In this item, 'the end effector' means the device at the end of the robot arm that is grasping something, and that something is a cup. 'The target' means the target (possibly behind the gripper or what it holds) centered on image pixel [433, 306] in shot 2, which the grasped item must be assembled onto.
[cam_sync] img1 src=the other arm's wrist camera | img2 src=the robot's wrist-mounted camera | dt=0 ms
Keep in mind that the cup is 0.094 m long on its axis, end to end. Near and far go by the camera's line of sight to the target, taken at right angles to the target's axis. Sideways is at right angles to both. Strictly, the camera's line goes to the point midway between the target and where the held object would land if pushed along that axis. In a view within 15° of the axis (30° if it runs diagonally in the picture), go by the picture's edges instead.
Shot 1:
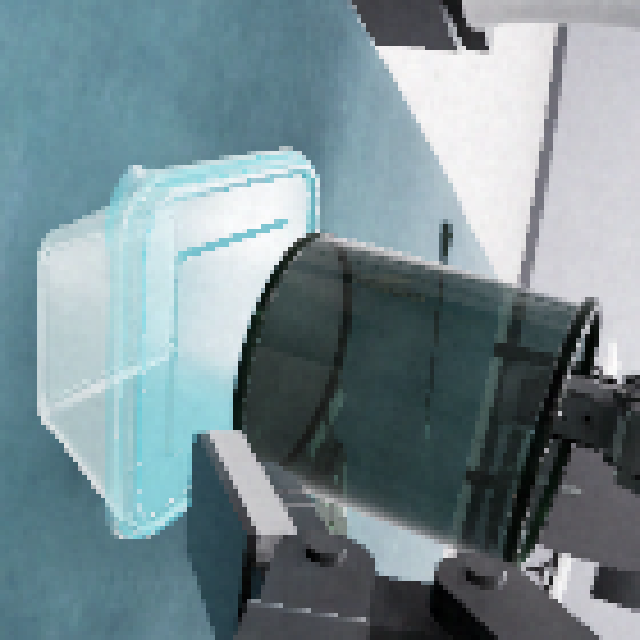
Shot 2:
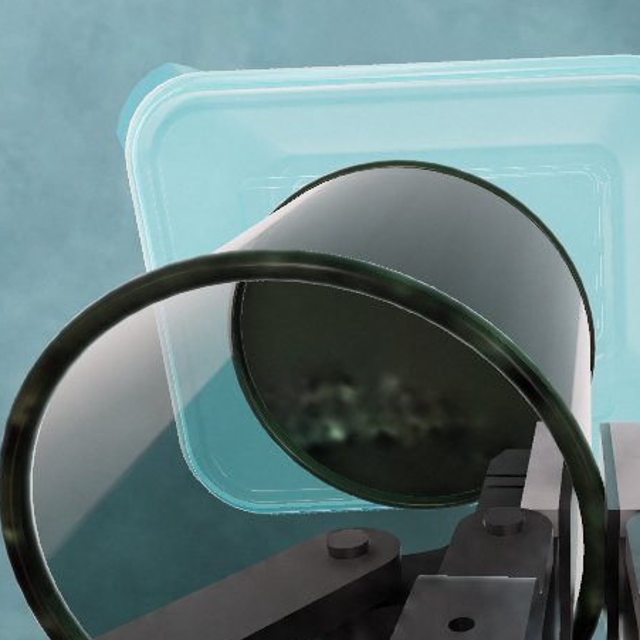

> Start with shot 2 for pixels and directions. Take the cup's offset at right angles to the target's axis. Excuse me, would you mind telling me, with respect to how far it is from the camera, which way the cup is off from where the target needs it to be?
Too far from the camera

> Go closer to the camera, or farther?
Closer.

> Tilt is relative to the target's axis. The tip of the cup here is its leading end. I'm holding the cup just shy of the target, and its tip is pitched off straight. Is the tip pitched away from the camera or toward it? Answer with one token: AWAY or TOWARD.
TOWARD

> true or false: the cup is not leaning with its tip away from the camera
true
